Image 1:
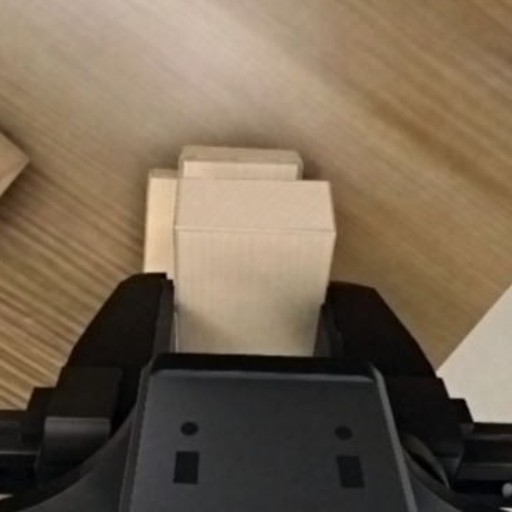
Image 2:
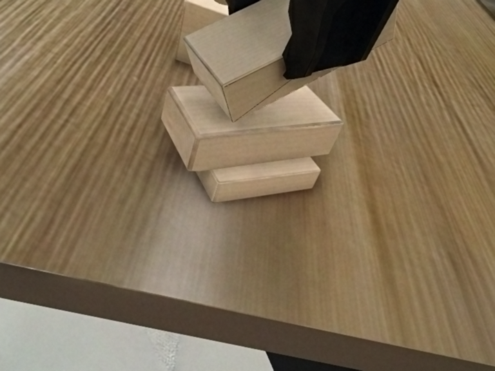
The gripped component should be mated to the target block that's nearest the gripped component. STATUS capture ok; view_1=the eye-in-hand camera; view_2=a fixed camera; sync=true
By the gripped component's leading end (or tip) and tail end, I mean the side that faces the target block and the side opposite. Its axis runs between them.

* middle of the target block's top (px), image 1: [235, 280]
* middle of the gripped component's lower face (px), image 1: [247, 286]
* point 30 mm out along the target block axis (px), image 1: [236, 325]
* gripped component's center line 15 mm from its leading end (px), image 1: [247, 339]
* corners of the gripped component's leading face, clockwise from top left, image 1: [177, 175], [330, 178], [299, 370], [183, 368]
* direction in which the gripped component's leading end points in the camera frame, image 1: [0.01, -0.73, 0.68]
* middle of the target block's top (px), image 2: [258, 104]
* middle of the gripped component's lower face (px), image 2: [292, 57]
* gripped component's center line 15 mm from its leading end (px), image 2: [288, 18]
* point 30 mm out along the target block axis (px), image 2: [284, 25]
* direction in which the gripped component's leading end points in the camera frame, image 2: [0.16, 0.56, 0.81]
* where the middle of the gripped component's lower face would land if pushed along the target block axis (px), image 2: [274, 107]
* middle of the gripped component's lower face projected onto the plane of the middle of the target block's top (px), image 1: [245, 259]
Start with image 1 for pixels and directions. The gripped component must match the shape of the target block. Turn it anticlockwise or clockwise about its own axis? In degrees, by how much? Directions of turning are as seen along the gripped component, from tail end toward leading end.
clockwise, 1°
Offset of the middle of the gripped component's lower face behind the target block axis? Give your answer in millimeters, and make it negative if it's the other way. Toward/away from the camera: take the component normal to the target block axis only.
-5.2
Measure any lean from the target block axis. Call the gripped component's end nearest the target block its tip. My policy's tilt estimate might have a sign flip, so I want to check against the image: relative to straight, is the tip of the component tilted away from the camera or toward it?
The tip is tilted toward the camera.
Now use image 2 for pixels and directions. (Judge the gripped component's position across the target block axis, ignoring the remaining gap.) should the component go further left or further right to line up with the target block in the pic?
further left
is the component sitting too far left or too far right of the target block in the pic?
too far right
